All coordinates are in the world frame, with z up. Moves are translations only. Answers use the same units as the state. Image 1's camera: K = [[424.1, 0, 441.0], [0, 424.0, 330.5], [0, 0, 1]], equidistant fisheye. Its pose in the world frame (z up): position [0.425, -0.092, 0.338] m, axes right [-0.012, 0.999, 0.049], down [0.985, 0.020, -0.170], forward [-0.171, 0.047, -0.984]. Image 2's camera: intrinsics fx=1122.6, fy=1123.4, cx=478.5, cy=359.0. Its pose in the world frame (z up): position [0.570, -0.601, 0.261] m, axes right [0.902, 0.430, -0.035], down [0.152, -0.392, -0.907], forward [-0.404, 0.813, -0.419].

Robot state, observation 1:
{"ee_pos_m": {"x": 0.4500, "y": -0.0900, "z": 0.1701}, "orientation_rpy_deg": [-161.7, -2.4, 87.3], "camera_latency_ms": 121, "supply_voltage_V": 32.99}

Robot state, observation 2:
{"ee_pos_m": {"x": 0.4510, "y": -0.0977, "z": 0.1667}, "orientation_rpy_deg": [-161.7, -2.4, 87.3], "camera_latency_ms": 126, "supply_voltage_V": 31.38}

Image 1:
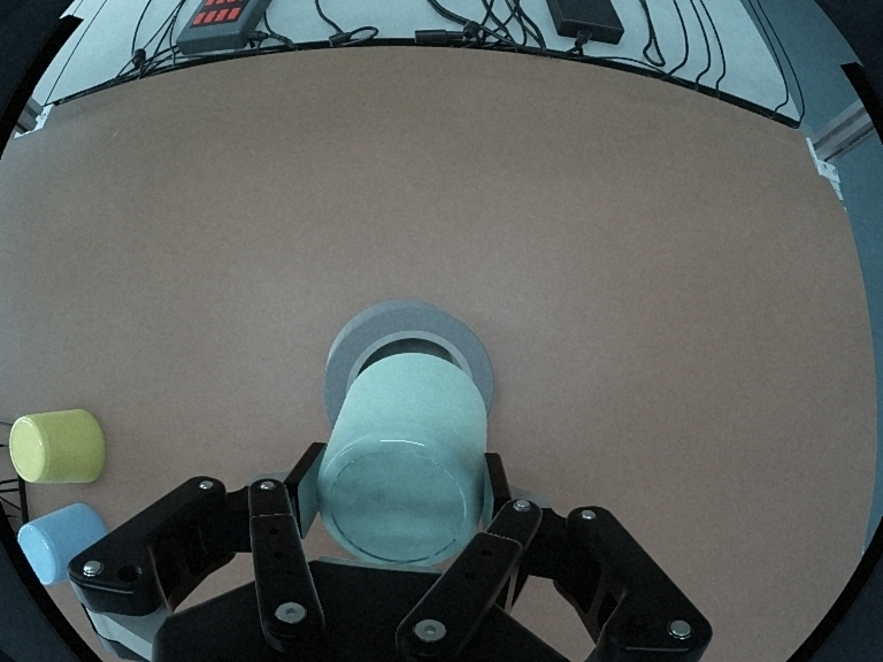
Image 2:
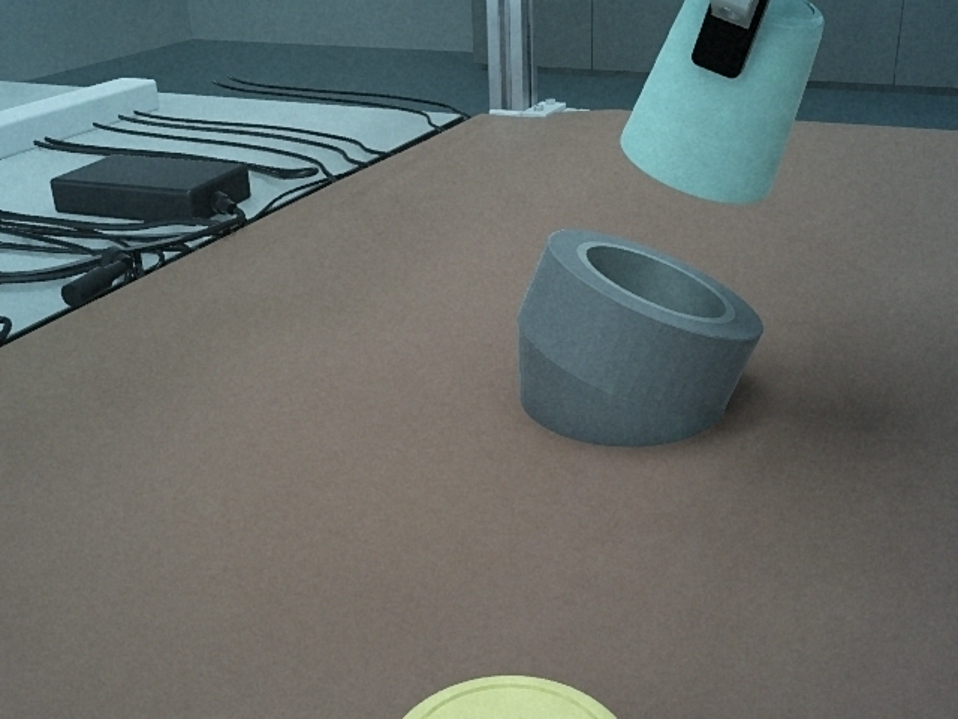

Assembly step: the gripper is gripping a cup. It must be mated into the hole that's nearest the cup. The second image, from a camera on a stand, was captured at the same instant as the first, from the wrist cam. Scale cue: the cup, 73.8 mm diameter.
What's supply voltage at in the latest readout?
31.38 V

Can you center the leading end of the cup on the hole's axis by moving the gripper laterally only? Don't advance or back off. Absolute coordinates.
{"x": 0.4555, "y": -0.0904, "z": 0.1637}

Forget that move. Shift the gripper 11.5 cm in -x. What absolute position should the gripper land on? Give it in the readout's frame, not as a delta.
{"x": 0.3360, "y": -0.0977, "z": 0.1667}
